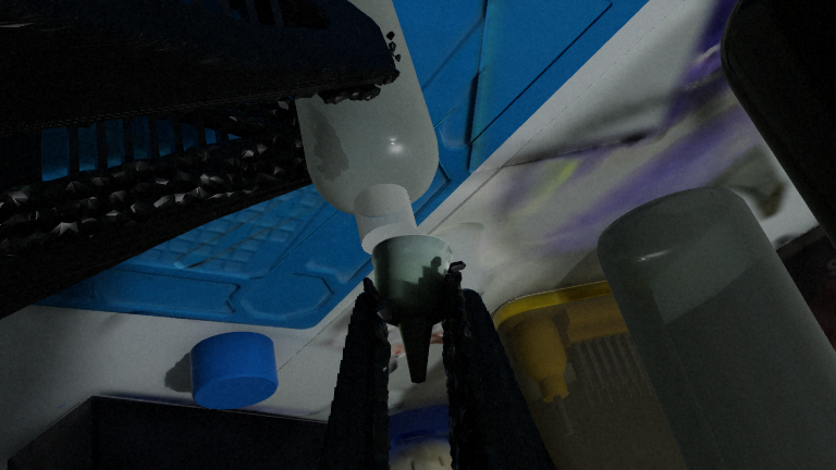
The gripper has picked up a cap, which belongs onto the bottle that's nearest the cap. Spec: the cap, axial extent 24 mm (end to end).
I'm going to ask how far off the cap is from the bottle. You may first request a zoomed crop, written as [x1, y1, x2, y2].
[260, 110, 550, 400]
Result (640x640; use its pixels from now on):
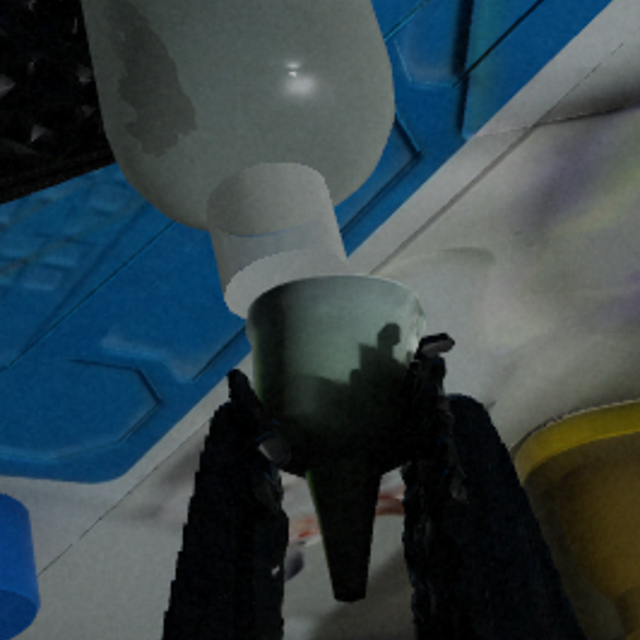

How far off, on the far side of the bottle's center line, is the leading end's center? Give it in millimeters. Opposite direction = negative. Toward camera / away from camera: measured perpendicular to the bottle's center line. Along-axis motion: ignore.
-0.3

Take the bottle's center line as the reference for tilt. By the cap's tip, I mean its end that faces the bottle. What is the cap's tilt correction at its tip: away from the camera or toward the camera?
The tip needs 5° away from the camera.

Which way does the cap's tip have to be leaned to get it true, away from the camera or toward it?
Away

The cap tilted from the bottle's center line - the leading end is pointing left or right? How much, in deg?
10° right

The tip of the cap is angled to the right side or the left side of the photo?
It is angled to the right side.
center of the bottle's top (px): x=287, y=287
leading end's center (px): x=335, y=313
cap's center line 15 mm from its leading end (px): x=345, y=486
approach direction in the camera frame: [-0.22, -0.82, 0.53]
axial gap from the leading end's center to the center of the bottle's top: 3.9 mm
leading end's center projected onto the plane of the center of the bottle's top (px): x=325, y=275
